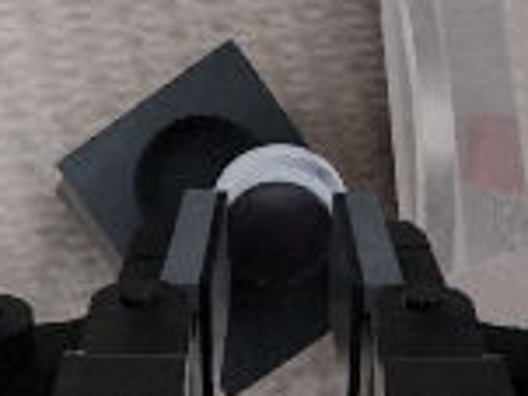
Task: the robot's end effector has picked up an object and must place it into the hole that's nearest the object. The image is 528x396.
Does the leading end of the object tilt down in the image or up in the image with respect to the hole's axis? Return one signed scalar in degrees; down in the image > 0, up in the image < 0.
-20.0
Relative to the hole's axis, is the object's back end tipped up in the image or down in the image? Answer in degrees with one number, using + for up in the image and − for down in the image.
-20.0
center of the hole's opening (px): [203, 185]
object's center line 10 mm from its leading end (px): [280, 231]
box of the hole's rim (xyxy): [133, 115, 274, 255]
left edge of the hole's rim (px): [133, 184]
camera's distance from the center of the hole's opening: 17.9 cm
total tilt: 20.0 degrees
